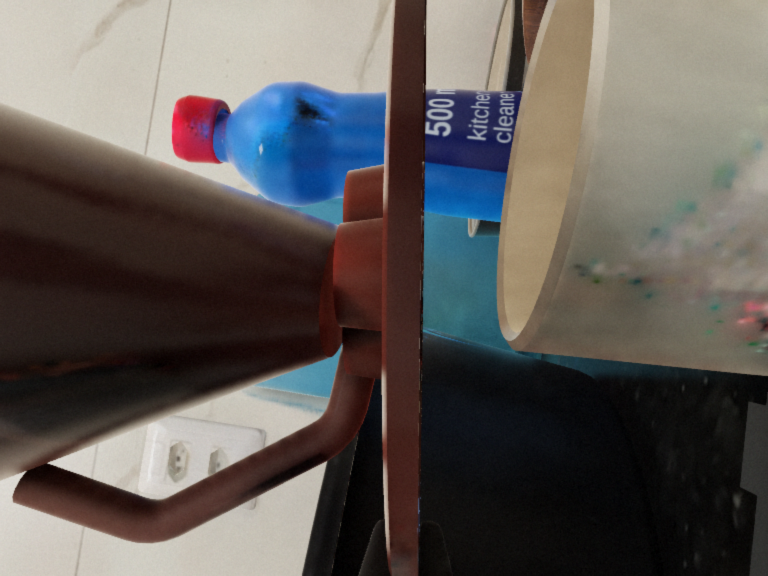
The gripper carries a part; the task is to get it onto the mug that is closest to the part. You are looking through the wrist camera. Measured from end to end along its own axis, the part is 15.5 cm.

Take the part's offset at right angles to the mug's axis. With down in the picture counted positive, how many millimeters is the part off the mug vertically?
28.7 mm
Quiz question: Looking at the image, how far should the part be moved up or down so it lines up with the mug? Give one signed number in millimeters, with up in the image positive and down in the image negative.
+28.7 mm
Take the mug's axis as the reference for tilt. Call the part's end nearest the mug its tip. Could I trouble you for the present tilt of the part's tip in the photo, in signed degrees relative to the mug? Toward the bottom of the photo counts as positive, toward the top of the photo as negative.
-6.9°
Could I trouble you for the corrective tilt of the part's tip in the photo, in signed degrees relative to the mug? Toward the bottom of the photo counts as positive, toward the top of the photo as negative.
+6.9°
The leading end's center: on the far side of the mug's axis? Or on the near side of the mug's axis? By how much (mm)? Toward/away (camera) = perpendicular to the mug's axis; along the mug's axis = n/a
1.6 mm to the far side
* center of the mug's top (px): [532, 159]
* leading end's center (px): [422, 272]
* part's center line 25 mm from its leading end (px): [318, 271]
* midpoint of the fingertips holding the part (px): [408, 532]
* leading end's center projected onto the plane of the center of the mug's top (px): [511, 284]
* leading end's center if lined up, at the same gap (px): [439, 148]
